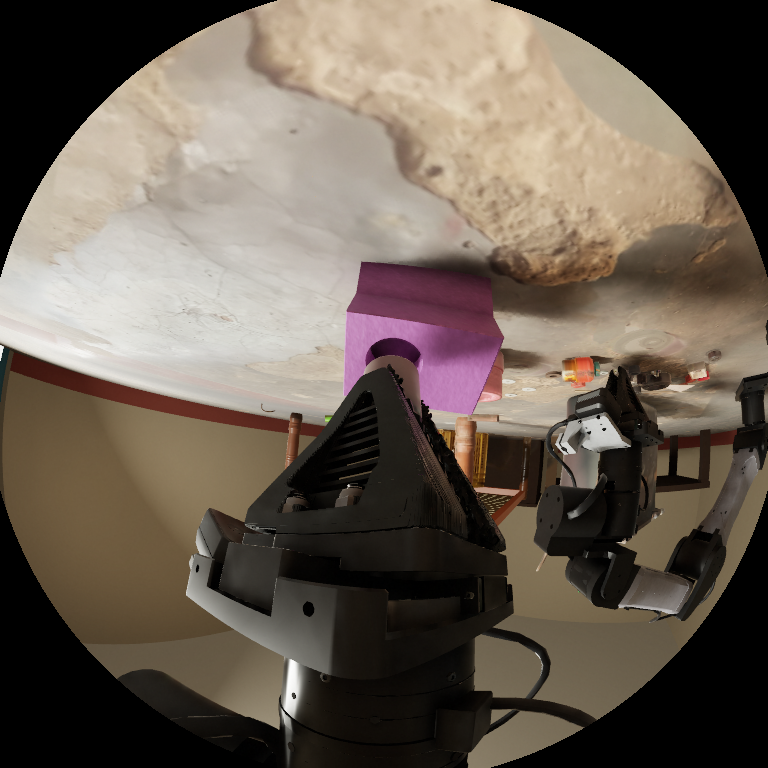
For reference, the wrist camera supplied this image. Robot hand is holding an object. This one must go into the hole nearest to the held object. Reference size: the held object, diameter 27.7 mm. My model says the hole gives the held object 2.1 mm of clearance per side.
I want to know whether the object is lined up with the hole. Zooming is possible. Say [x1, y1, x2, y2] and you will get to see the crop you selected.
[340, 300, 450, 410]
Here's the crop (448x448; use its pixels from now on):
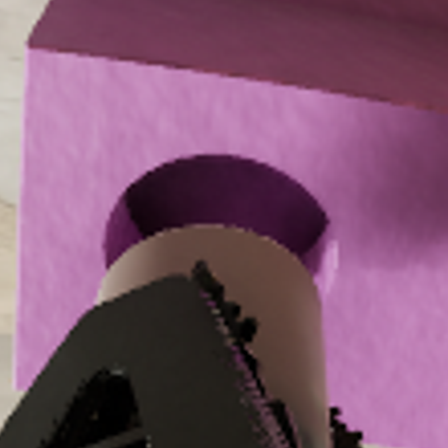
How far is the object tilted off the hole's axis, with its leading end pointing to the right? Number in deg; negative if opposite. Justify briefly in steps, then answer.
Leading end at [209, 308]
10 mm back along its center line: [207, 367]
If it were straight, that would be at [201, 360]
The difference has a component of 6.6 px to the right
At about 8.57 px/mm, that's 6.6 / 8.57 = 0.8 mm
Its rear end leans asin(0.8 / 10) = 5° that way, so its leading end points to the left
Answer: -5
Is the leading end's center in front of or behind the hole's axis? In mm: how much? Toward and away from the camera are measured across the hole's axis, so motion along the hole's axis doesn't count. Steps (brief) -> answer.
Leading end at [209, 308], hole at [219, 256]
Gap along the axis ≈ 15.8 mm
Pushed straight in, it lands at [219, 237]
Its miss has a component of 18.5 px toward the viewer
Scale that way ≈ 6.1 px/mm
Offset = 18.5 / 6.1 = 3.0 mm
Answer: in front, 3.0 mm
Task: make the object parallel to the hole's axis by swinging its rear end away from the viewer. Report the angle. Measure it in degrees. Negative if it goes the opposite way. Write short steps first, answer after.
If it were straight, the object would be seen about 37° from end-on
It's seen about 44° from end-on
Its rear end leans 44 - 37 = 7° away from the viewer, so its leading end points toward the viewer
Answer: -7
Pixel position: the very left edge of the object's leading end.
[97, 298]
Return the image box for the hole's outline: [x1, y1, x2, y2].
[104, 154, 336, 347]
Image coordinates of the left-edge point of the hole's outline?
[103, 240]
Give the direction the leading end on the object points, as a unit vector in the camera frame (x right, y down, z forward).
[0.04, -0.71, 0.70]
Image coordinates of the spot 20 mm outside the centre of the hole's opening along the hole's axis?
[206, 349]
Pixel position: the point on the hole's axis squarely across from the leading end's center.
[209, 327]
